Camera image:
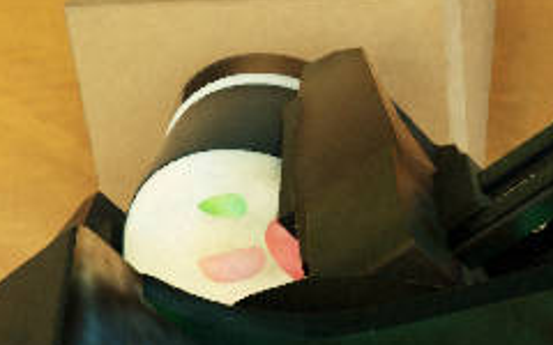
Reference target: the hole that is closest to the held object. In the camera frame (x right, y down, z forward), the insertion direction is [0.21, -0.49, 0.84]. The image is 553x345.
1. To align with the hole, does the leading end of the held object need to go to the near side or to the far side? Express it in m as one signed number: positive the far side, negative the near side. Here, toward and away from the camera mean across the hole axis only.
0.000
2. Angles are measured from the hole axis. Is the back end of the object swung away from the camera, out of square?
No
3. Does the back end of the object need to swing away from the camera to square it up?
Yes
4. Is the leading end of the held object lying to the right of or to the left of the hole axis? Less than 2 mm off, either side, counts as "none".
none
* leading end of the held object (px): [275, 175]
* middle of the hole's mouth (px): [281, 159]
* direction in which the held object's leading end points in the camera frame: [0.17, -0.42, 0.89]
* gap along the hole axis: 0.004 m
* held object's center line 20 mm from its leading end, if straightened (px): [250, 250]
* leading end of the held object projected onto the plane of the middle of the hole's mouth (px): [280, 160]
